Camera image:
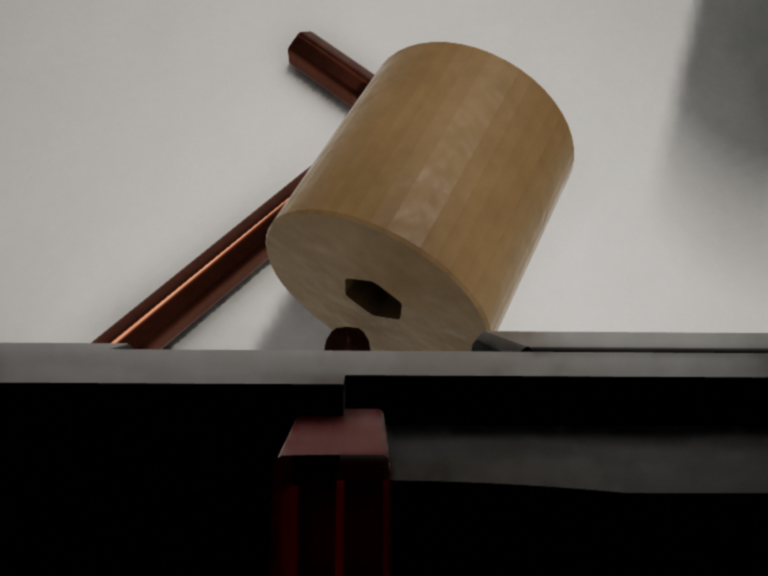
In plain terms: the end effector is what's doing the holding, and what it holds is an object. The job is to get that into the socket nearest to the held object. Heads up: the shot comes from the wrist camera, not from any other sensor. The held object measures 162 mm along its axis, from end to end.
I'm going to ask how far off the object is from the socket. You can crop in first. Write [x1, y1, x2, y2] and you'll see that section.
[300, 230, 430, 360]
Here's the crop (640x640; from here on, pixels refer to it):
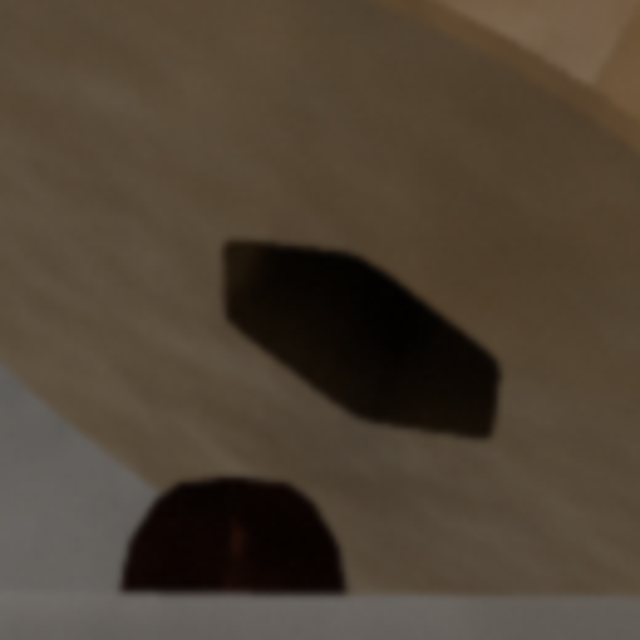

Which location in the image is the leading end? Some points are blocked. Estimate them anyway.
(235, 489)

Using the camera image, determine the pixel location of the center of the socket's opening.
(359, 340)

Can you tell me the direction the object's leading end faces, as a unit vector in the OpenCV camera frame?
[0.01, -0.96, 0.26]

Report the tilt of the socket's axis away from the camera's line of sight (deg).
63.7

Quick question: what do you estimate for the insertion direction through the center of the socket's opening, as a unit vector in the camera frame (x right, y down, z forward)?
[0.44, -0.77, 0.46]

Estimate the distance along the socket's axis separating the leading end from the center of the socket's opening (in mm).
5.4

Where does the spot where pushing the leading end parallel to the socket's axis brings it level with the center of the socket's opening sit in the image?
(306, 368)

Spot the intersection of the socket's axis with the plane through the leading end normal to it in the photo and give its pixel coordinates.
(288, 464)

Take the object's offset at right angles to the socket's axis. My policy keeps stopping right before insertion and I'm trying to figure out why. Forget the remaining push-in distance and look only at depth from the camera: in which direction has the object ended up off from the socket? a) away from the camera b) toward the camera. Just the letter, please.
a

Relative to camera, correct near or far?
Near

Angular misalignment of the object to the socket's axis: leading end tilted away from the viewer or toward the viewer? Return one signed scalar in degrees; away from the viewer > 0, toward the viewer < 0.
-9.8

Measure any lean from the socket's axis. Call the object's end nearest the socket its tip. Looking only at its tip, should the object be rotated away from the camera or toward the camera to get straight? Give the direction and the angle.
Away from the camera, 9.8°

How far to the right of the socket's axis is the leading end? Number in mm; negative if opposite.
-1.1

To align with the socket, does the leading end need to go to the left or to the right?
right

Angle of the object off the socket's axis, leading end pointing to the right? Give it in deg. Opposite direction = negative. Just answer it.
-28.1

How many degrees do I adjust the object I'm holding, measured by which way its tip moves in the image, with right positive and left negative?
28.1°

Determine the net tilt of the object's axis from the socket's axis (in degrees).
29.6
